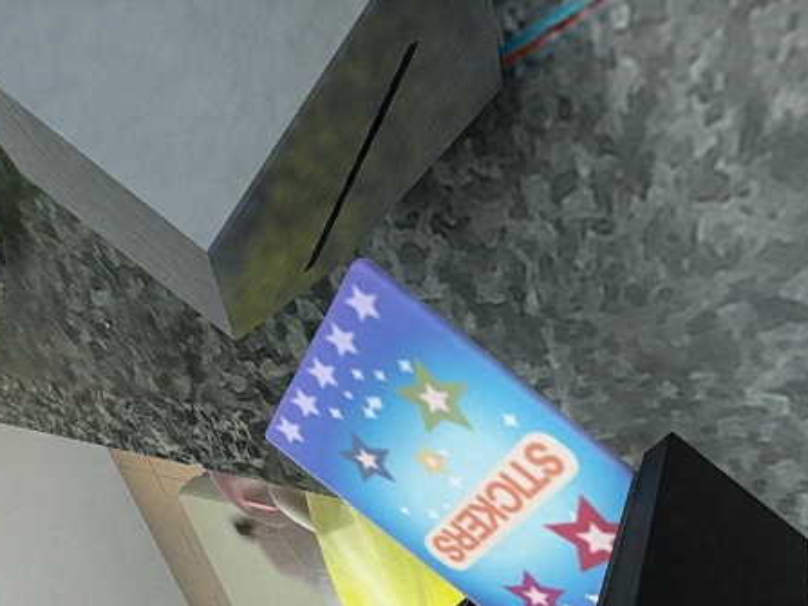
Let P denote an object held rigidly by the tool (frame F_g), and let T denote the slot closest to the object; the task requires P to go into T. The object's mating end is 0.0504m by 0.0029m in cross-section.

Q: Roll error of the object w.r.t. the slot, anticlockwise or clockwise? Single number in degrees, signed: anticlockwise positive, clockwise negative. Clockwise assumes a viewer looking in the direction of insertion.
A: -2
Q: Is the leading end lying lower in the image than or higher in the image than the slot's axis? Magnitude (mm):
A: lower, 31.6 mm
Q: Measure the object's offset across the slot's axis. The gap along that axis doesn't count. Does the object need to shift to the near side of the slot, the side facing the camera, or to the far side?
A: far
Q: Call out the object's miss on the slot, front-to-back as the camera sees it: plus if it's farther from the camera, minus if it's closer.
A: -6.4 mm
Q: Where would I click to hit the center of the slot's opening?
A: [354, 171]
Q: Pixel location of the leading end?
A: [304, 355]
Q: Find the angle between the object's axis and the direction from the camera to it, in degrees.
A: 79°
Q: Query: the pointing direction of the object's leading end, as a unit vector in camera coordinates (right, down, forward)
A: [-0.78, -0.62, -0.06]
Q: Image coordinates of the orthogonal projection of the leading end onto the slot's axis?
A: [415, 221]
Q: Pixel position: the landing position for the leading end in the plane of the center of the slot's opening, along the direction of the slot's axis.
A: [239, 304]
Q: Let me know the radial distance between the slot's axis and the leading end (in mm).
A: 32.3 mm
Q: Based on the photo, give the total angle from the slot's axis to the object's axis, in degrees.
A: 0°
